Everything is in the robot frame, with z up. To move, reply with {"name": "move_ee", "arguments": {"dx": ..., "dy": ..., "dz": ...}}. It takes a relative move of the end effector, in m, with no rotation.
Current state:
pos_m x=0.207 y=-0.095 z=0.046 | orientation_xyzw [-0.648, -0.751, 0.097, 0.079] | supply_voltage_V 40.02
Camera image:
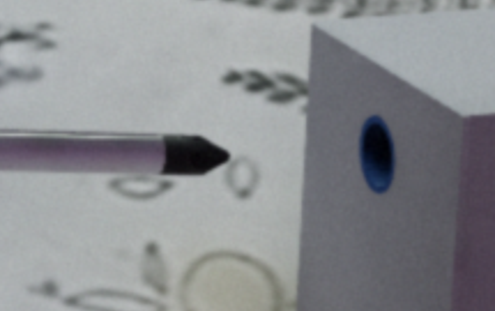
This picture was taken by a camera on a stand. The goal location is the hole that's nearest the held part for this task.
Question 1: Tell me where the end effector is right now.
x=0.207 y=-0.095 z=0.046
